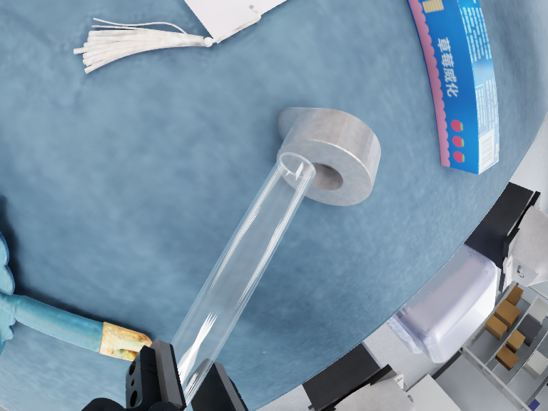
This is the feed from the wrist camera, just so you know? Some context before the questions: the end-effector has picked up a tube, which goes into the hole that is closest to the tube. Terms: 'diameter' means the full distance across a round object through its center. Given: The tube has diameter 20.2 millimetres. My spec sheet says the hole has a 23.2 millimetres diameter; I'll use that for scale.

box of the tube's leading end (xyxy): [279, 151, 316, 177]
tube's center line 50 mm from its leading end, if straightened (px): [254, 254]
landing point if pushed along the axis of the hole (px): [301, 158]
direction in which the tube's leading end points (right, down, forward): [0.46, -0.82, 0.33]
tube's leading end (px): [297, 165]
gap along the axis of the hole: 5.0 mm
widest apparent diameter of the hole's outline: 43 px
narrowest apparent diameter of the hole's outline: 24 px
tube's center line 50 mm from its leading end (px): [248, 252]

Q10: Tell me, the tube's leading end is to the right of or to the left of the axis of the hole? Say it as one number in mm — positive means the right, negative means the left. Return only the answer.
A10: -14.2

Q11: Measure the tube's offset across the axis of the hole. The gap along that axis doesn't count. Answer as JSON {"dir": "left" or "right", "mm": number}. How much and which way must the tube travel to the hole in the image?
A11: {"dir": "right", "mm": 14.2}

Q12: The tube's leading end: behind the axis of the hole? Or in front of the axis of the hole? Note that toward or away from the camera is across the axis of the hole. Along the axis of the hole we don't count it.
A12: in front

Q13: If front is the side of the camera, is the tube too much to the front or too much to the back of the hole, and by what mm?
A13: Too much to the front, 7.9 mm.

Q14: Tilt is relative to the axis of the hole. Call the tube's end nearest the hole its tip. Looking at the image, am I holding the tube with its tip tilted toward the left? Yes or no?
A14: No
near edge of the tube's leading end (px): [301, 155]

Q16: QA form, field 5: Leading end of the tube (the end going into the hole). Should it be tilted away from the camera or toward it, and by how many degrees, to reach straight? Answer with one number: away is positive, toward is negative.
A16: 5°
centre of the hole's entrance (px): [322, 177]
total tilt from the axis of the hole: 6°
